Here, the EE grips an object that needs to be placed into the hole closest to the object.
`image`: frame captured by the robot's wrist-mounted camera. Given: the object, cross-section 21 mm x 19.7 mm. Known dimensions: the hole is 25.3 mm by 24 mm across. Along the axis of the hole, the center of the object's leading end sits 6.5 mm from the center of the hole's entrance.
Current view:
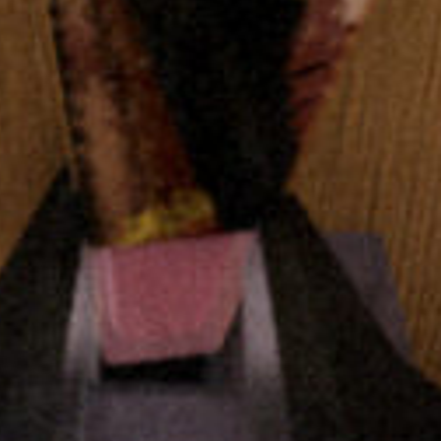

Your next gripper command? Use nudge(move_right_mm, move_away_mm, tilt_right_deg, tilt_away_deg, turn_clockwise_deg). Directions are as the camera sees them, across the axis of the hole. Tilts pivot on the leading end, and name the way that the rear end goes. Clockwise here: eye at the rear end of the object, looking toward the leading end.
nudge(0.4, 0.0, 0, 1, 9)

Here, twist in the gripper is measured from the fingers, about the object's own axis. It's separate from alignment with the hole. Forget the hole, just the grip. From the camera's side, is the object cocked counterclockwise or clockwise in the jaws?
counterclockwise

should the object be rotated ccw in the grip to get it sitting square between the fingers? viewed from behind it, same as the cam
no

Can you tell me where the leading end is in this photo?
[153, 299]

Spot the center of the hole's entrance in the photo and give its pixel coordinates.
[154, 313]

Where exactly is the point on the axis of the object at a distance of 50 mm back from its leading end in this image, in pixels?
[165, 136]

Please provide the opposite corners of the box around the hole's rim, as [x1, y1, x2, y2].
[86, 250, 223, 385]

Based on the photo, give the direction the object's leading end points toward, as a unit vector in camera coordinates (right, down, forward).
[0.03, 0.57, 0.82]

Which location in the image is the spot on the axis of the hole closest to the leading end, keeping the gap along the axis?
[155, 300]

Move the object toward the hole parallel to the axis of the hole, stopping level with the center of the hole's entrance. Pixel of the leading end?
[152, 312]
